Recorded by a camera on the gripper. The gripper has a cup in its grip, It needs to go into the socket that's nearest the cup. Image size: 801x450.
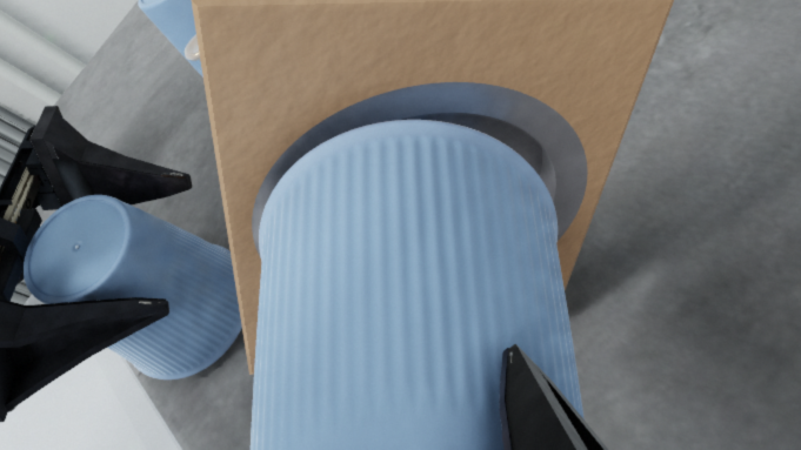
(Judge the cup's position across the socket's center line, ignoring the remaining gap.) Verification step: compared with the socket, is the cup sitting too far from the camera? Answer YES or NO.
NO
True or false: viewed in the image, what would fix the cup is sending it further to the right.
True
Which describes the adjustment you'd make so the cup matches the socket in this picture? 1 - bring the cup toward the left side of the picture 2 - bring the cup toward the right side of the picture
2
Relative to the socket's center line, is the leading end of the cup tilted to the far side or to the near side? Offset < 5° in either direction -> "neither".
Far side
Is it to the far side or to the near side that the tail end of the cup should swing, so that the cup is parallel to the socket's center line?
Far side
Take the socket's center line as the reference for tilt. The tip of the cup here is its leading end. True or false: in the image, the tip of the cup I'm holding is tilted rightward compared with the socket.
True
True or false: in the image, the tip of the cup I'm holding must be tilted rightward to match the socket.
False
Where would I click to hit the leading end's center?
(410, 243)
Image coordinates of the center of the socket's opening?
(427, 215)
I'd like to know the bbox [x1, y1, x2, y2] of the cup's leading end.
[260, 118, 556, 343]
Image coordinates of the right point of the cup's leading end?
(556, 217)
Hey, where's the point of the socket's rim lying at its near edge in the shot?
(405, 118)
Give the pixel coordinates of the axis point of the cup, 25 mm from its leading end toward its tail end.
(413, 310)
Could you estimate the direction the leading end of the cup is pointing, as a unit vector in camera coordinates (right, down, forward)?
[-0.07, -0.51, 0.86]
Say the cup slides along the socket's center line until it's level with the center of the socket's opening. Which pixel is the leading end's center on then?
(399, 192)
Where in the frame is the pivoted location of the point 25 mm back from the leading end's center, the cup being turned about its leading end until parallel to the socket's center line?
(427, 320)
